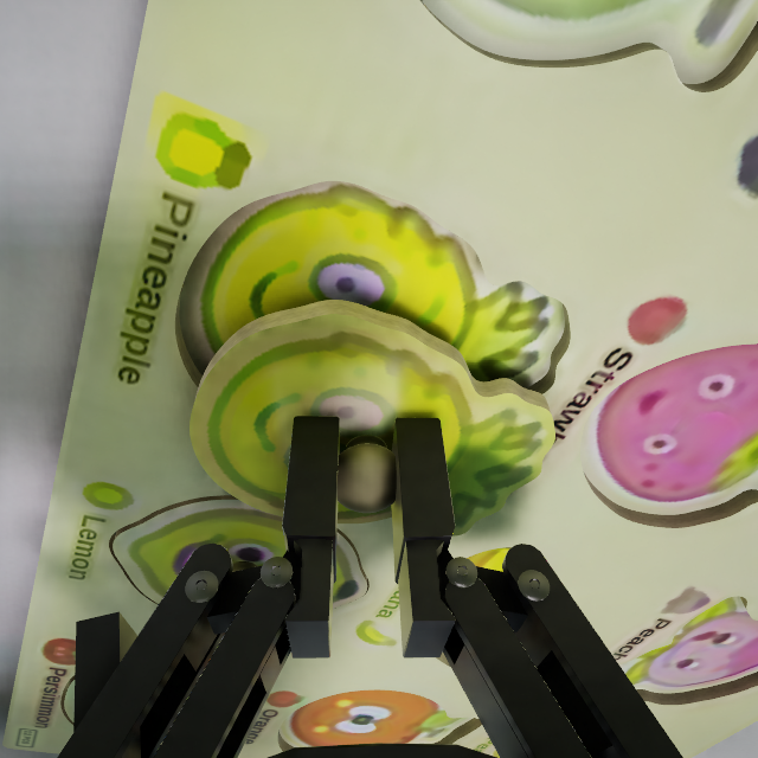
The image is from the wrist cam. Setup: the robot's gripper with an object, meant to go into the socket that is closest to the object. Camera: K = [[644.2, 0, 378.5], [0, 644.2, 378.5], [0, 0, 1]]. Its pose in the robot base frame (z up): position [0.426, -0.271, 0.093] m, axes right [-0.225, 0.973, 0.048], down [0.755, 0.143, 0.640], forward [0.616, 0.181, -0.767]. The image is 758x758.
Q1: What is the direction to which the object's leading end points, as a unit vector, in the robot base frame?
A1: [-0.02, 0.01, -1.00]

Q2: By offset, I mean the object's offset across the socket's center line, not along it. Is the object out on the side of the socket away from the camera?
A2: Yes

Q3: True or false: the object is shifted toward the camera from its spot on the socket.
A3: False

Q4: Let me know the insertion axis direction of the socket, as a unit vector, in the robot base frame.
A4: [0.00, 0.00, -1.00]

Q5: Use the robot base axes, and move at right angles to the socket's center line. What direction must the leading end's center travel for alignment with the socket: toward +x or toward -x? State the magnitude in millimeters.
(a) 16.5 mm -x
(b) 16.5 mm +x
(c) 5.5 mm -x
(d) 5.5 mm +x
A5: a

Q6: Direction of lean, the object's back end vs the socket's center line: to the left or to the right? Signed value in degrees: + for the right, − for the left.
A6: -1

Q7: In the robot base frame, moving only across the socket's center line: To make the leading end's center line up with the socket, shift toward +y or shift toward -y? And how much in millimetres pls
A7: -y, 3.5 mm

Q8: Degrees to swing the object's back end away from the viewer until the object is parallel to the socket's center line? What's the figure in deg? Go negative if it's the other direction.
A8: -1
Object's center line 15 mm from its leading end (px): (376, 497)
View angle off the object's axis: 46 degrees
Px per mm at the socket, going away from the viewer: 4.8
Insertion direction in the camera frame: [-0.05, -0.64, 0.77]
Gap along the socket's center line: 2.1 mm
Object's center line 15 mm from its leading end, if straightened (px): (378, 496)
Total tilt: 1 degree
